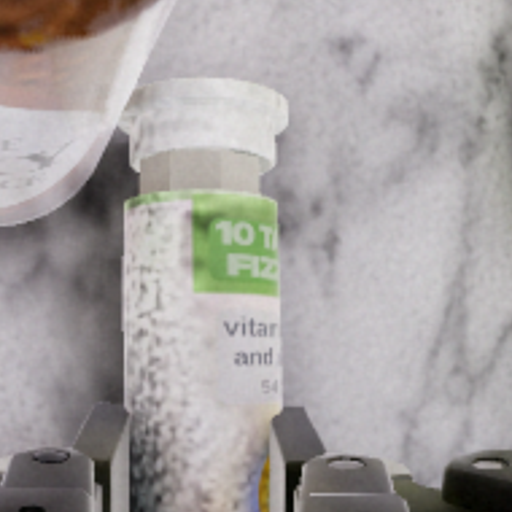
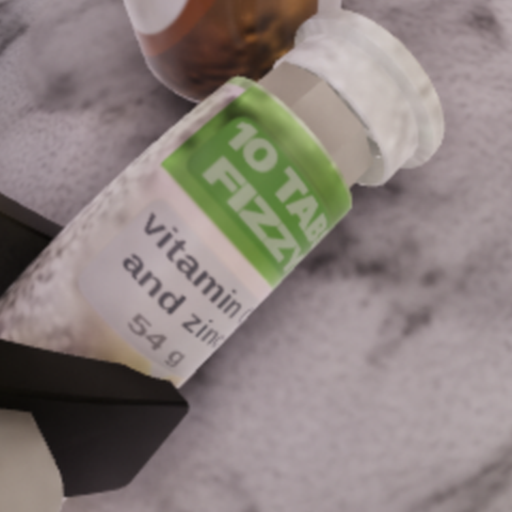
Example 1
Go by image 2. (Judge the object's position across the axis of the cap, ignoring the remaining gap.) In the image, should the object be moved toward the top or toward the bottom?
Bottom

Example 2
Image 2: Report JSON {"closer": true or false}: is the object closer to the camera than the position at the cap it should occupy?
{"closer": true}
